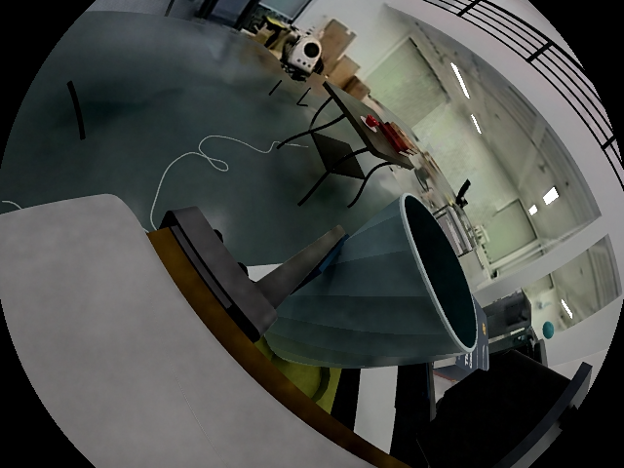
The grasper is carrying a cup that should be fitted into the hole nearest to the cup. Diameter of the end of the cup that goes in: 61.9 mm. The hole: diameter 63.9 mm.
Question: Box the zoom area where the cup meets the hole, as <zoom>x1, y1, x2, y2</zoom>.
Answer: <zoom>220, 158, 530, 468</zoom>
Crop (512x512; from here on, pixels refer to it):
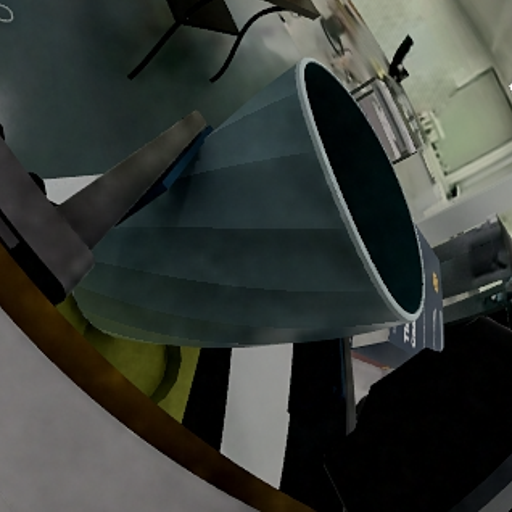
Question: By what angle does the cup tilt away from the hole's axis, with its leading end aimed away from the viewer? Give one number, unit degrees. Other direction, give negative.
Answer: -4
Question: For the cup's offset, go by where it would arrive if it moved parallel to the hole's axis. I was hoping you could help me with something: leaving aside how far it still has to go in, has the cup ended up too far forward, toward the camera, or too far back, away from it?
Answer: forward
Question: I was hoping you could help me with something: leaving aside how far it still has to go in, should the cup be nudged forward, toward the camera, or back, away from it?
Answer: back
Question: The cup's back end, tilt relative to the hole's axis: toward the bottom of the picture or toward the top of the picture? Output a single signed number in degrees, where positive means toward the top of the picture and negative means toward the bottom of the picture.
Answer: 2
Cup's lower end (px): (123, 281)
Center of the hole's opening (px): (134, 356)
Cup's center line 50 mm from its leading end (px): (194, 258)
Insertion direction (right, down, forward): [-0.58, 0.46, 0.67]
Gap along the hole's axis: 14 mm
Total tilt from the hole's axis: 4°
